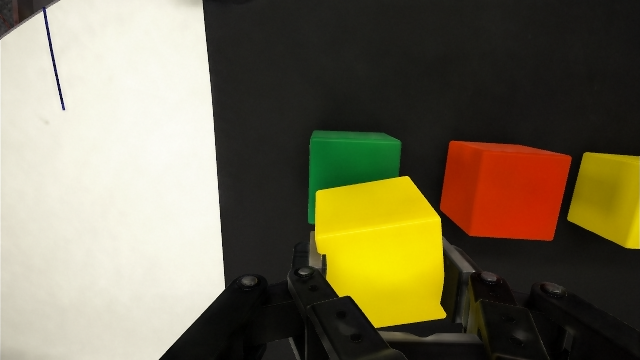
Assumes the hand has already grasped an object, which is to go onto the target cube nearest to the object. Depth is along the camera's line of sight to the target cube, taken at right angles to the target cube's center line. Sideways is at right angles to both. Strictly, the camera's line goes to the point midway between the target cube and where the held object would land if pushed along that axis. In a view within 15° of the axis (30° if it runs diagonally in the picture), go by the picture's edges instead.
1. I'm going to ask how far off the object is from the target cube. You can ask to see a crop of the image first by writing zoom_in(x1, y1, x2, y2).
zoom_in(260, 90, 500, 330)
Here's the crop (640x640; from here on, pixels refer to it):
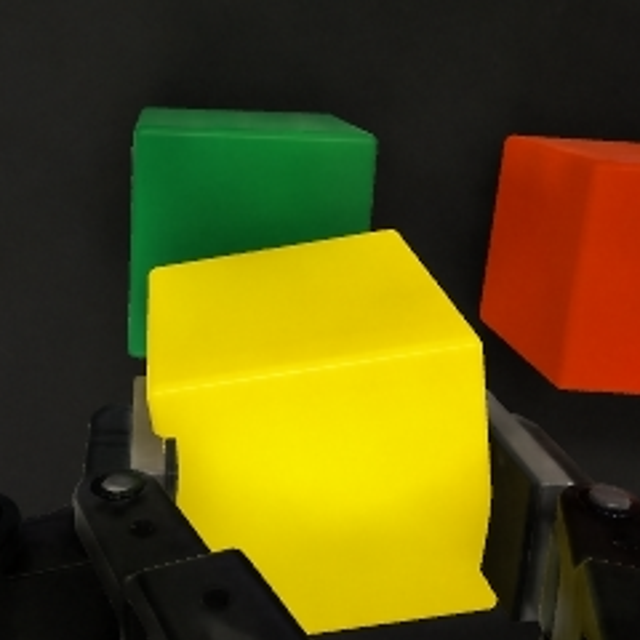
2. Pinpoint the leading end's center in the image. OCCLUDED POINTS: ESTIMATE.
(287, 357)
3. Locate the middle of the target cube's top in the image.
(249, 250)
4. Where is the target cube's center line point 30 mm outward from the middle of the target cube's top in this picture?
(266, 291)
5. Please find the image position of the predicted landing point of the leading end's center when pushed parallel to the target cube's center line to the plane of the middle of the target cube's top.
(283, 347)
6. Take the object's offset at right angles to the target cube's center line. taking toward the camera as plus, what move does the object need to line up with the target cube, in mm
+22 mm
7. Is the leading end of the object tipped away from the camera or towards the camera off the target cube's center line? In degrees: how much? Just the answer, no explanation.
towards, 6.3°
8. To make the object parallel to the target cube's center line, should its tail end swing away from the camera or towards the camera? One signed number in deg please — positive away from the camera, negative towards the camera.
-6.3
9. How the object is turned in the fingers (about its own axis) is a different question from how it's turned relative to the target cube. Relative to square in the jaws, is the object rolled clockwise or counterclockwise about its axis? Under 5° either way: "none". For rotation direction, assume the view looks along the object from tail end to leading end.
counterclockwise
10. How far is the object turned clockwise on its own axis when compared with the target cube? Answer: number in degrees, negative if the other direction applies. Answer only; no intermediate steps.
-12.1
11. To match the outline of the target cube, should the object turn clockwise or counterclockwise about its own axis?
clockwise
